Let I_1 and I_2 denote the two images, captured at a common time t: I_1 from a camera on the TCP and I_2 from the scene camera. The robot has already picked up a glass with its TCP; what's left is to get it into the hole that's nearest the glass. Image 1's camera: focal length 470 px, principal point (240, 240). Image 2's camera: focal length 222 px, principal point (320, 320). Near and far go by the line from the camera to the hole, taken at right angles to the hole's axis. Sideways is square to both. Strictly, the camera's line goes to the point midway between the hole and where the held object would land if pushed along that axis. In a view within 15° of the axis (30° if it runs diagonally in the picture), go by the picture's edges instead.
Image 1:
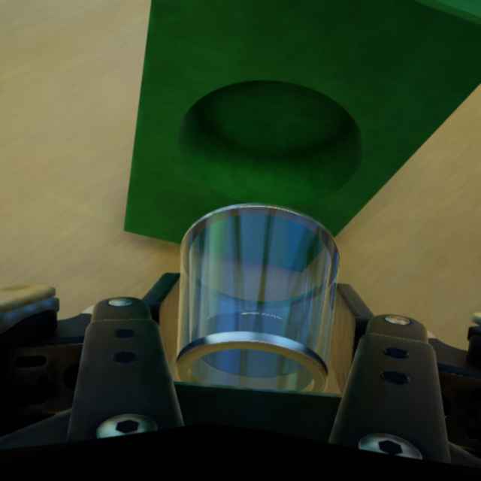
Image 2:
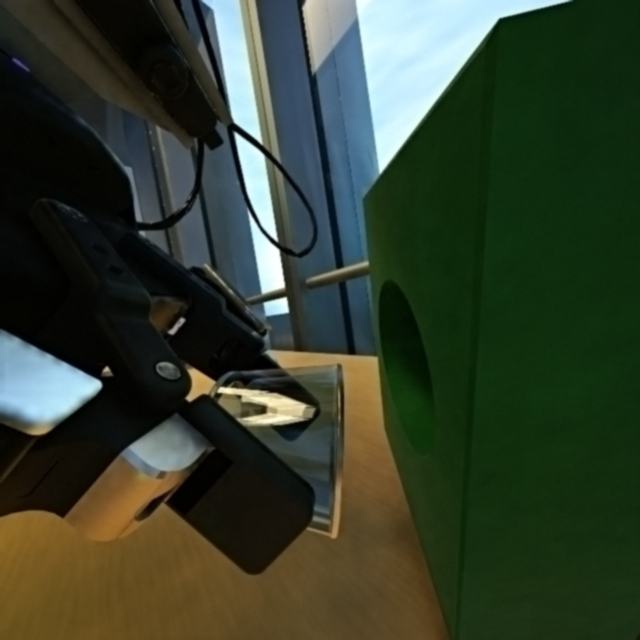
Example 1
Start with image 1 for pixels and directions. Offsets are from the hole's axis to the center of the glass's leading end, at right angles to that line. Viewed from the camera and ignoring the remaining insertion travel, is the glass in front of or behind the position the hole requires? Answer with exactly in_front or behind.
behind
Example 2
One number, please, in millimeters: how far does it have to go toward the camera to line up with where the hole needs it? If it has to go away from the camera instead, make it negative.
+23.2 mm
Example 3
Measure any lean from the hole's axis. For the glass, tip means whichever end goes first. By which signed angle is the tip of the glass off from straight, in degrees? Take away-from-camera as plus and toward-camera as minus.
+12°
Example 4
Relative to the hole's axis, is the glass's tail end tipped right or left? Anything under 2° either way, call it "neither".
neither
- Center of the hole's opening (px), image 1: (268, 153)
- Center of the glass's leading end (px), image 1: (259, 260)
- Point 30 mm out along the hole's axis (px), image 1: (259, 241)
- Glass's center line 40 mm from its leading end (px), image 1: (250, 380)
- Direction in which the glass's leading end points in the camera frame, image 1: [0.08, -0.74, 0.67]
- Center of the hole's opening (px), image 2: (397, 361)
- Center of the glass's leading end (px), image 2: (337, 437)
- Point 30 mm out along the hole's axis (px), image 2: (308, 373)
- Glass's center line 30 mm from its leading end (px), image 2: (251, 430)
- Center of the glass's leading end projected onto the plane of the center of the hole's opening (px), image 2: (407, 430)
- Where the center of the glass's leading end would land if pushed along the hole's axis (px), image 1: (266, 199)
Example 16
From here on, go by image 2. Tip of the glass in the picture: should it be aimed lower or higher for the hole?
higher
